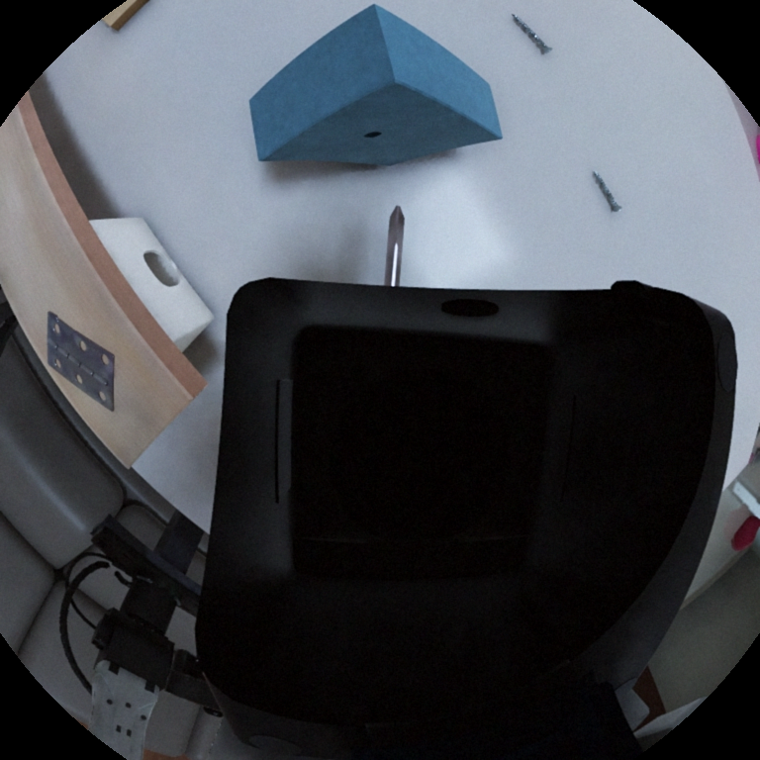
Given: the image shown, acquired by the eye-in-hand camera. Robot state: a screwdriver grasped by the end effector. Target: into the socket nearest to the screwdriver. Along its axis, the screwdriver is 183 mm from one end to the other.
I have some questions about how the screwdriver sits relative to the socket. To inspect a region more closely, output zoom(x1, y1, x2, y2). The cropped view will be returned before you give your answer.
zoom(310, 110, 520, 320)
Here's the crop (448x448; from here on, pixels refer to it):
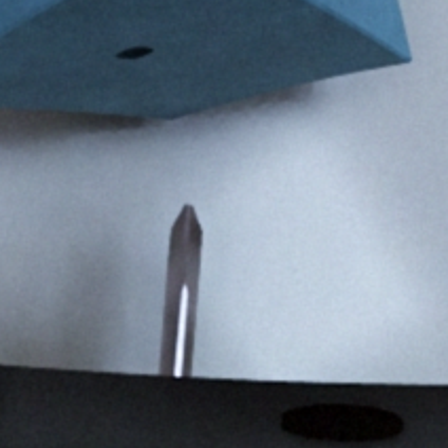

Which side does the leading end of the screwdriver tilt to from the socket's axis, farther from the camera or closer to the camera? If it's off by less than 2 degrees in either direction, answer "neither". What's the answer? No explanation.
farther

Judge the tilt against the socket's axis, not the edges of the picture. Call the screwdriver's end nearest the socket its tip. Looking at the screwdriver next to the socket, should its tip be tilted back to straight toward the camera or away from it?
Its tip should be tilted back toward the camera.

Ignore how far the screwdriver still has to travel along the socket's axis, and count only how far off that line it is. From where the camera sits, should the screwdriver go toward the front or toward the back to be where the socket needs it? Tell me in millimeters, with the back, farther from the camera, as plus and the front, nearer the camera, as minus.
+4.2 mm

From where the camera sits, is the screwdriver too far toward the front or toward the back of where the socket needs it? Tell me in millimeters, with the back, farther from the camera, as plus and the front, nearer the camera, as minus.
-4.2 mm

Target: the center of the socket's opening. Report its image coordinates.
(134, 53)

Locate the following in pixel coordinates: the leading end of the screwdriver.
(188, 204)

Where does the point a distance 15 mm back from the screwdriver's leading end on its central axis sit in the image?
(181, 300)

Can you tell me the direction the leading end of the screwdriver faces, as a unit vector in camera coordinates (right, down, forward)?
[0.07, -0.94, -0.32]

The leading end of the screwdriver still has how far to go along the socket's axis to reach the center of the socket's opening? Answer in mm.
27.3 mm

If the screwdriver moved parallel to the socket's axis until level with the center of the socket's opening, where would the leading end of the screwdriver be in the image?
(156, 40)
